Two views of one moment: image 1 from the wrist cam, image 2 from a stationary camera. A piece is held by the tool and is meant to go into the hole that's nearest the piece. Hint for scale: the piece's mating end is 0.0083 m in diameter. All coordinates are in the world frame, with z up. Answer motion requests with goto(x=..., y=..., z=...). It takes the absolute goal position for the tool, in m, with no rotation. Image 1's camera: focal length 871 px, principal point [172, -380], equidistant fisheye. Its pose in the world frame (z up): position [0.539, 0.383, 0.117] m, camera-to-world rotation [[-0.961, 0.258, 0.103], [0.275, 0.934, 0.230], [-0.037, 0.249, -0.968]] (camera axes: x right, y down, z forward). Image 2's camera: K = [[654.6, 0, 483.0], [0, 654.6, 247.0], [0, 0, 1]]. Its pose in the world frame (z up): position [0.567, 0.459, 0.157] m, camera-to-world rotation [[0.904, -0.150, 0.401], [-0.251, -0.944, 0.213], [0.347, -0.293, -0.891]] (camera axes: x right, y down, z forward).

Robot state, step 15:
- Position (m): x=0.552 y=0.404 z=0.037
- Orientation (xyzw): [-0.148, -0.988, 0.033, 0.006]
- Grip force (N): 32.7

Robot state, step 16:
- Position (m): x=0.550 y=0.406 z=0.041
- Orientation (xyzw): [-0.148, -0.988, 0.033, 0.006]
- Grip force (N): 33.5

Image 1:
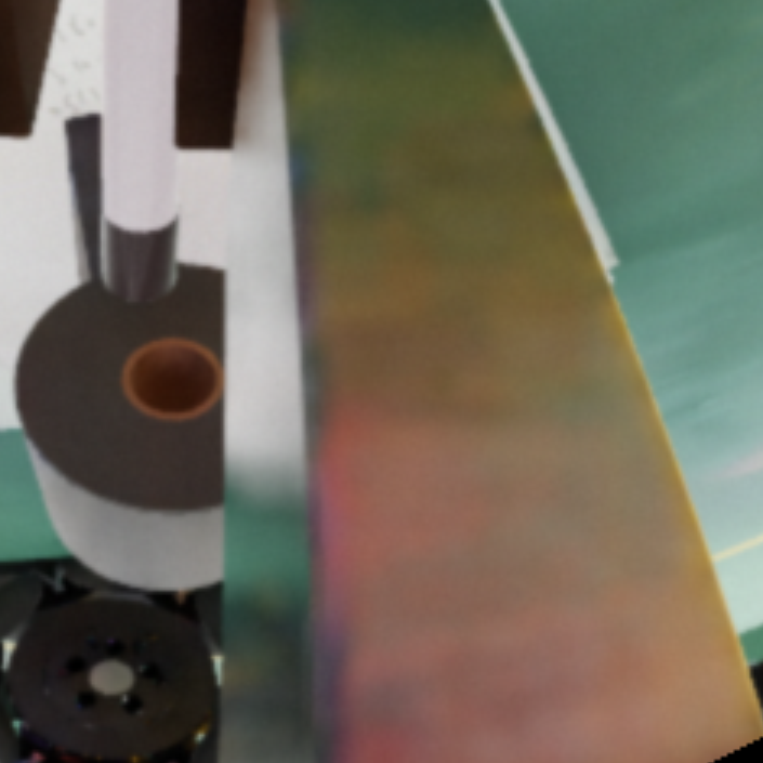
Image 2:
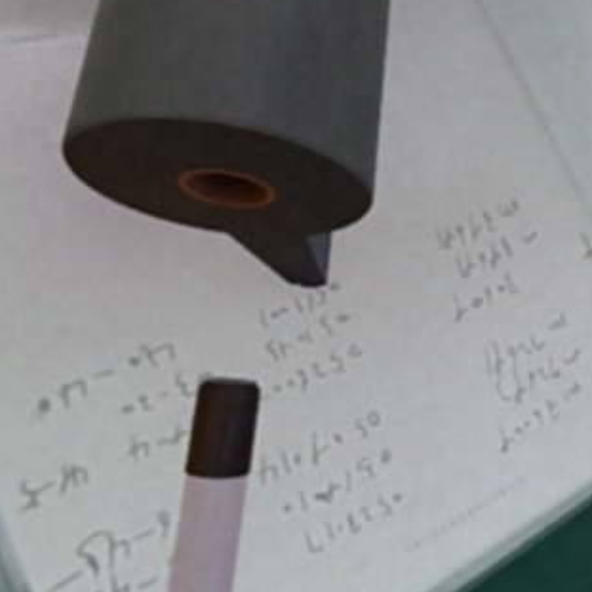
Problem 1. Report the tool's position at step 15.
x=0.552 y=0.404 z=0.037
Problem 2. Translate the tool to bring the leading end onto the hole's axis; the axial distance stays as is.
goto(x=0.546, y=0.407, z=0.040)
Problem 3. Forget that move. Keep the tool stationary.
goto(x=0.550, y=0.406, z=0.041)
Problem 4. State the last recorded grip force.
33.5 N
